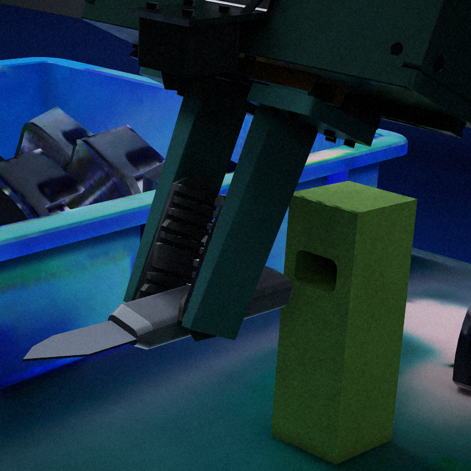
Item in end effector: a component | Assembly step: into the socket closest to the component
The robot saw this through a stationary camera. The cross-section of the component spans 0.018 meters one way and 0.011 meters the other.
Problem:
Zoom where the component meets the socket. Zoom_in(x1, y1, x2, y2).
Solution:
zoom_in(130, 140, 390, 400)
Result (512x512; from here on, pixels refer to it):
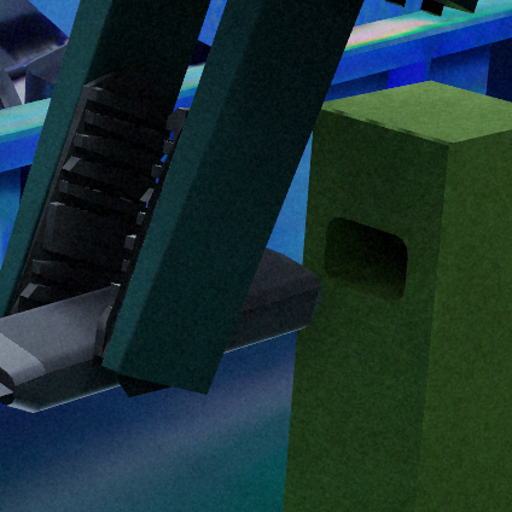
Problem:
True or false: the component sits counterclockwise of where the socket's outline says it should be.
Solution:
False.
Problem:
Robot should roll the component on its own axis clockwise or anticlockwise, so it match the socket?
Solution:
anticlockwise
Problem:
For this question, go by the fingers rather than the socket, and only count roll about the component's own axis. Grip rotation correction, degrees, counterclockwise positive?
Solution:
+10°
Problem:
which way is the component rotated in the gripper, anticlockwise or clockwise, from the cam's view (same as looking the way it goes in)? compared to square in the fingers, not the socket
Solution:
clockwise
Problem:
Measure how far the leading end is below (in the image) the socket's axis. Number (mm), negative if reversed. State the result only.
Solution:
0.5
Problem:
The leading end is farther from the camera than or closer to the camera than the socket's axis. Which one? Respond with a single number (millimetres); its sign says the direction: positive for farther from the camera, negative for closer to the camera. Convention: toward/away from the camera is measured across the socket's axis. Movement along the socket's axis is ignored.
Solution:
3.9
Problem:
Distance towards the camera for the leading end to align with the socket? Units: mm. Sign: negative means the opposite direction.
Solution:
3.9
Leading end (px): (293, 281)
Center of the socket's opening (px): (365, 259)
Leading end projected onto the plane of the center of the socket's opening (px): (351, 265)
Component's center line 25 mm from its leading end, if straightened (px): (200, 307)
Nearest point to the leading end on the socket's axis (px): (307, 275)
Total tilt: 1°
